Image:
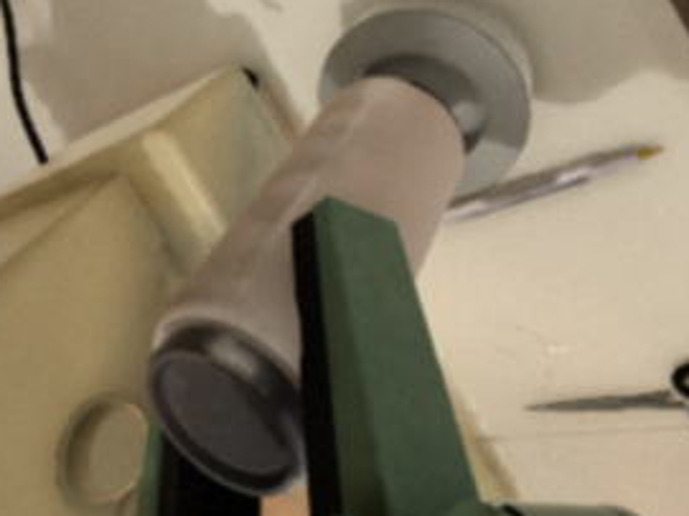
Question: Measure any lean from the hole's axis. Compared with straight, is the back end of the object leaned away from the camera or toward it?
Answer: Toward the camera
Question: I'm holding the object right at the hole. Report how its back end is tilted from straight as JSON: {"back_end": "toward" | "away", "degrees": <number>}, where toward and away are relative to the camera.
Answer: {"back_end": "toward", "degrees": 2}
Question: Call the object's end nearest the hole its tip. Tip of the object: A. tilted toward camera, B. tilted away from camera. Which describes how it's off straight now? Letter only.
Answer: B
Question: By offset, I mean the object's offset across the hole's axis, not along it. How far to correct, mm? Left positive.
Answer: -4.2 mm
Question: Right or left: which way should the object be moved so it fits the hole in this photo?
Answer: right
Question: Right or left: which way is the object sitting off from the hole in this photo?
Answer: left
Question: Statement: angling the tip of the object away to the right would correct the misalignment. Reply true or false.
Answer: false
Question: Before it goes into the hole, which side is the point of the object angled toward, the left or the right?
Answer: It's angled toward the right.
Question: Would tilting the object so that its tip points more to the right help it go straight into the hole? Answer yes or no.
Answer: no
